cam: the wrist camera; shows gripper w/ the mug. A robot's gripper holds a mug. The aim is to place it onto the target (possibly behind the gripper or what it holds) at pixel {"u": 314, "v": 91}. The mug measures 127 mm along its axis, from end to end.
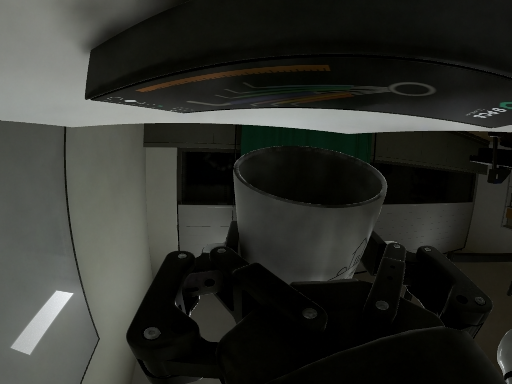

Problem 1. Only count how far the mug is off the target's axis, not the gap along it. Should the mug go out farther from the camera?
No

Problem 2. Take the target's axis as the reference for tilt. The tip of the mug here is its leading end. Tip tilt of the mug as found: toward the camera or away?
As found, the tip is tilted 16.9° toward the camera.

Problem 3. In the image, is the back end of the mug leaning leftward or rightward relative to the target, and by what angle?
Leftward, 2.9°

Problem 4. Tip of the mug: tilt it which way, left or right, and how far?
2.9° to the left
